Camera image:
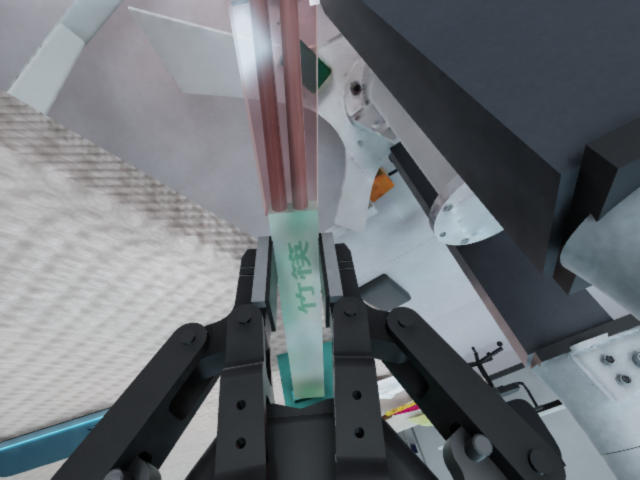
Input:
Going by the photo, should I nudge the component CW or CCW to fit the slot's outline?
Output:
Nudge it 10° CCW.
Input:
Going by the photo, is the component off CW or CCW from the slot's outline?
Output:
It's off 10° CW.
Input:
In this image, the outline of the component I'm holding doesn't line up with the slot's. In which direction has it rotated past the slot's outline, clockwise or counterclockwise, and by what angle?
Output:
Clockwise, 10°.
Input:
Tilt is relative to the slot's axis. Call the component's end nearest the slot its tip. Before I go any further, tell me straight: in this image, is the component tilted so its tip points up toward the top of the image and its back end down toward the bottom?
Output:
No
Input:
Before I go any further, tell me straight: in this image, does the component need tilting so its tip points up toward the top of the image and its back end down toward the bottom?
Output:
Yes
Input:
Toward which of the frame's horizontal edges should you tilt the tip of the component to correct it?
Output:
Toward the top edge
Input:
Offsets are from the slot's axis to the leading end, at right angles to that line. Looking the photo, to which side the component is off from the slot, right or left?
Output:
Right
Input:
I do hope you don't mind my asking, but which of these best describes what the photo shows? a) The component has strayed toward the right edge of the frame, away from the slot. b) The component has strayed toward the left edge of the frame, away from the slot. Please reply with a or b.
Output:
a
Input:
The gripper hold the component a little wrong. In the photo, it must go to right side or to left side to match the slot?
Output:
Left side
